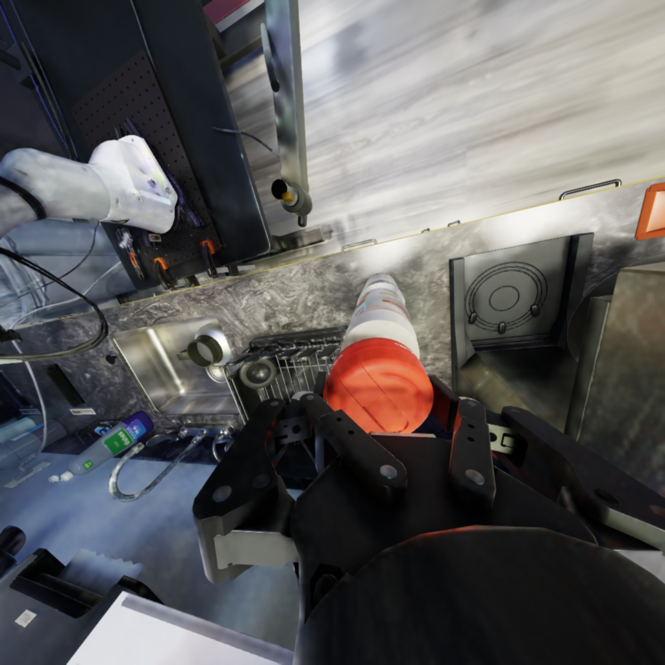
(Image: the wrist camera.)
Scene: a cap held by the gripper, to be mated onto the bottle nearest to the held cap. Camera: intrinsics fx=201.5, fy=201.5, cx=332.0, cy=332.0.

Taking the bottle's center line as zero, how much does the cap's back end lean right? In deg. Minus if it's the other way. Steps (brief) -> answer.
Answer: Leading end at [373, 378]
30 mm back along its center line: [380, 406]
If it were straight, that would be at [372, 403]
The difference has a component of 8.2 px right
At about 1.51 px/mm, that's 8.2 / 1.51 = 5.4 mm
Its back end leans asin(5.4 / 30) = 10° that way, so its leading end points left
=> 10
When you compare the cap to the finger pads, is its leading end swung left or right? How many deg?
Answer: 0 degrees
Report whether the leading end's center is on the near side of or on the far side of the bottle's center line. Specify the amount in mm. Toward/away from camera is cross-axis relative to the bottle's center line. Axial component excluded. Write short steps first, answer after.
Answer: Leading end at [373, 378], bottle at [377, 358]
Gap along the axis ≈ 12.1 mm
Pushed straight on, it lands at [374, 371]
Its miss has a component of 13.1 px to the far side
Scale that way ≈ 1.02 px/mm
Offset = 13.1 / 1.02 = 12.8 mm
=> far side, 12.8 mm
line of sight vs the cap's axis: 38 degrees
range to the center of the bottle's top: 17.6 cm
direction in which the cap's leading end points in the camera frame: [0.03, -0.41, 0.91]
